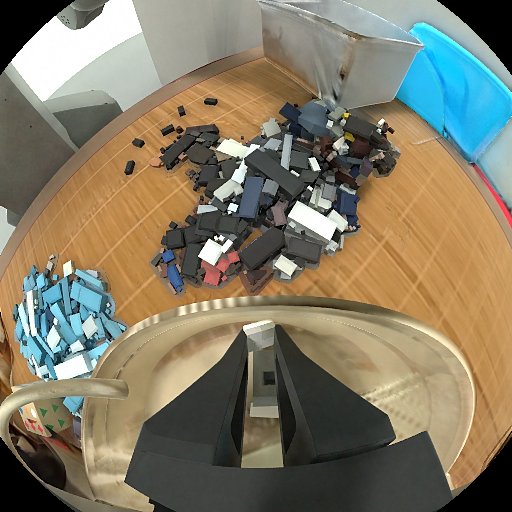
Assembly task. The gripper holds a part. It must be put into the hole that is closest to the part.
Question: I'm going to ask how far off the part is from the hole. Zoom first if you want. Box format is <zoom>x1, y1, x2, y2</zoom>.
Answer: <zoom>200, 290, 330, 420</zoom>
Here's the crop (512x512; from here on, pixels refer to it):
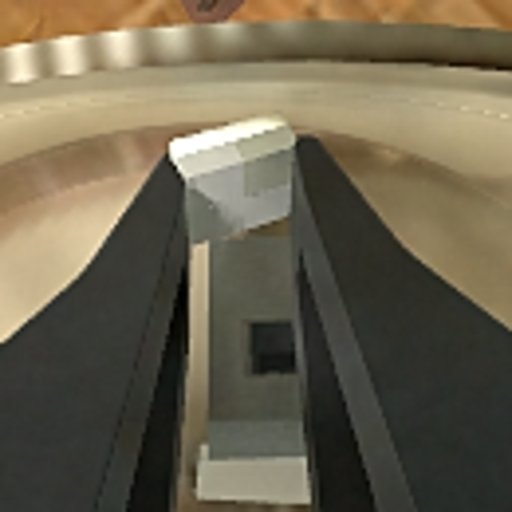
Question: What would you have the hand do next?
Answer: Tilt the part's tail end 9° away from the viewer, pivoting on its leading end. Turn it 20° clockwise, as seen from its tail end. Shift the part 12.0 mm to the right and 1.9 mm toward the viewer. Then guide it straight in.
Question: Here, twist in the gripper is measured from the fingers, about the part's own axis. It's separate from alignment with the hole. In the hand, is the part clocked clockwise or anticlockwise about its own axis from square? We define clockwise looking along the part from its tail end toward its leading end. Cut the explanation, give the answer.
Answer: anticlockwise
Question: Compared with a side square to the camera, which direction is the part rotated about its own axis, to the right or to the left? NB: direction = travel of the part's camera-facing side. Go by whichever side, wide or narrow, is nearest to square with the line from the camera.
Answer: right
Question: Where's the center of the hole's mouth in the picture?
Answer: (310, 345)
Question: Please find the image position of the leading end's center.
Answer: (234, 213)
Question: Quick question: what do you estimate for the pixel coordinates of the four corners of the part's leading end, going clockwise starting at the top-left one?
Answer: (174, 211), (276, 180), (294, 214), (190, 247)
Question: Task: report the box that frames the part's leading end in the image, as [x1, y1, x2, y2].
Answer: [174, 180, 294, 247]
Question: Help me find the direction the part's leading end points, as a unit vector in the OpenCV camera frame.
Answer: [0.02, 0.85, 0.52]
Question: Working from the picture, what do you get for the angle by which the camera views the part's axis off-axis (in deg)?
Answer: 35°
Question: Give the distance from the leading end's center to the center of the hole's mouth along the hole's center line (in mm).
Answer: 28.3 mm
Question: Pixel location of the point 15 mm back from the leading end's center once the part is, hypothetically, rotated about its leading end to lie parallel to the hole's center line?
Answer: (234, 131)
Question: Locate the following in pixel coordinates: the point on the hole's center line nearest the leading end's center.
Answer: (322, 225)
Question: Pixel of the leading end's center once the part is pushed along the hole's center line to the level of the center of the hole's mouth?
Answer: (234, 333)
